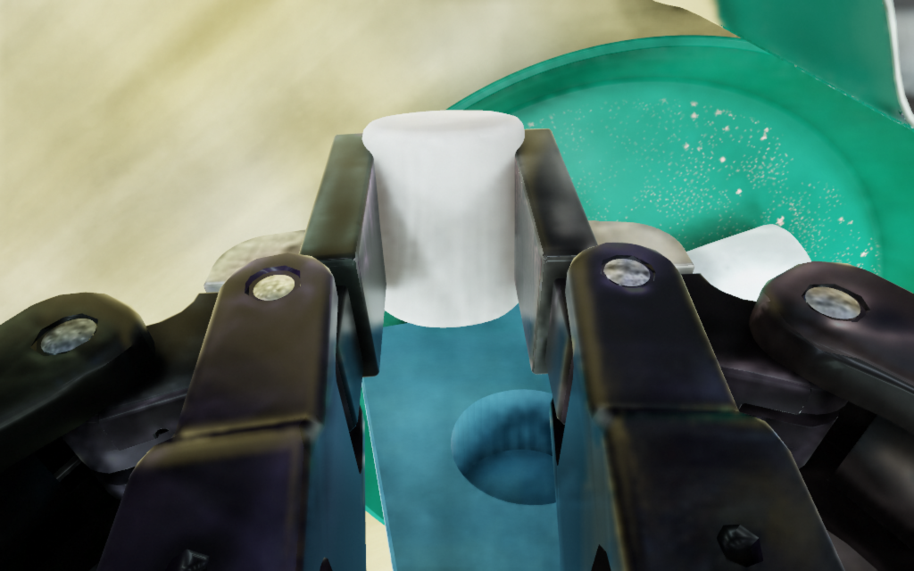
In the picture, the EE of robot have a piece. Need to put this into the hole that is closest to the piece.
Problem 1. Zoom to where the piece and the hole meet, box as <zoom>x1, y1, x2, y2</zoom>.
<zoom>240, 1, 810, 571</zoom>
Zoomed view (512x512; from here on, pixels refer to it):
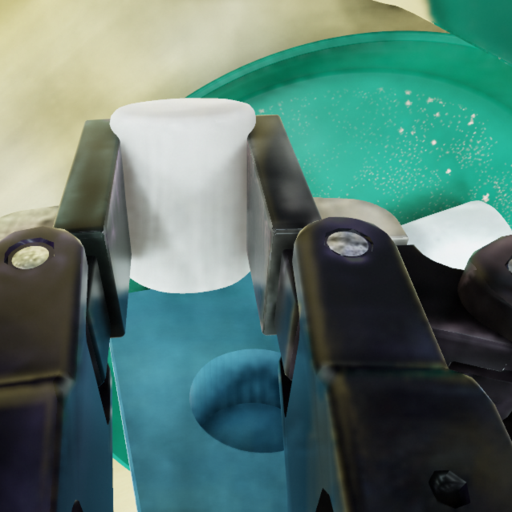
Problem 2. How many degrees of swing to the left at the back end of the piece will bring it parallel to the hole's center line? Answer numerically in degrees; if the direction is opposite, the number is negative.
0
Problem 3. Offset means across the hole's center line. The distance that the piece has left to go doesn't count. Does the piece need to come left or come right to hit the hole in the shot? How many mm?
Right, 14.8 mm
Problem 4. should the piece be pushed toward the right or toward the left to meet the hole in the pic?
toward the right
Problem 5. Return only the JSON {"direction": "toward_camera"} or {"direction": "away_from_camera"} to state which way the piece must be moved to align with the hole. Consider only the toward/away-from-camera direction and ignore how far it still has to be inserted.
{"direction": "toward_camera"}
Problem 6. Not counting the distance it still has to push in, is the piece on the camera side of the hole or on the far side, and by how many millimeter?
On the far side, 6.3 mm.
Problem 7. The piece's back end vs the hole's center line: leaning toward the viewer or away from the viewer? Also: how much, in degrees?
away, 5 degrees
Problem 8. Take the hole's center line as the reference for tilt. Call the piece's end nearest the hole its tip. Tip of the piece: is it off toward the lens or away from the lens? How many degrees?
Toward the lens, 5°
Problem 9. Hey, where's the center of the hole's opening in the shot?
(257, 394)
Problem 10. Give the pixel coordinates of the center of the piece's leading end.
(189, 265)
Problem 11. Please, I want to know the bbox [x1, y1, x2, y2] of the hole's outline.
[189, 349, 328, 452]
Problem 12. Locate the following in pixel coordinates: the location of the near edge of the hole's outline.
(262, 453)
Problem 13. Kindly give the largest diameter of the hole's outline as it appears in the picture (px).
139 px
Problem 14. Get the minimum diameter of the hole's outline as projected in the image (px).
103 px
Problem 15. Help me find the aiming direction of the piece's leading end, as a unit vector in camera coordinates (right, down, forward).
[0.04, 0.91, 0.42]
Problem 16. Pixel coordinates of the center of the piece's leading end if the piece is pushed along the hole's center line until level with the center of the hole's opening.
(194, 374)
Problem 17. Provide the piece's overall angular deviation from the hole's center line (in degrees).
5 degrees
